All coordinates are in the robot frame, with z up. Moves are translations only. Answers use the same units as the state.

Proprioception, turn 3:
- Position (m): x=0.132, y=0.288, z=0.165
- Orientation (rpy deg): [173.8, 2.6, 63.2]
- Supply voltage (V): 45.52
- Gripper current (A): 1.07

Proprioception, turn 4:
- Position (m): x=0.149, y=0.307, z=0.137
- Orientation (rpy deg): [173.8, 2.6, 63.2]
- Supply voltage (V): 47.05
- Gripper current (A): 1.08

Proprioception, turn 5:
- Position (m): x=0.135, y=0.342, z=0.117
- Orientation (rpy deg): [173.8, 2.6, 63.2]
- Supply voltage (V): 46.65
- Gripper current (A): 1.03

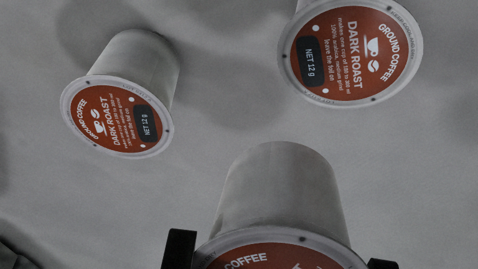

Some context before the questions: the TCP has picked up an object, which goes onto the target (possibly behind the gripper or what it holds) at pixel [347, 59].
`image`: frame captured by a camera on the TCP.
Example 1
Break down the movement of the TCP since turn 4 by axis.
x=-0.014, y=0.035, z=-0.020

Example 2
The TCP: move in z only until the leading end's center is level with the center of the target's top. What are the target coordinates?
x=0.135, y=0.342, z=0.079
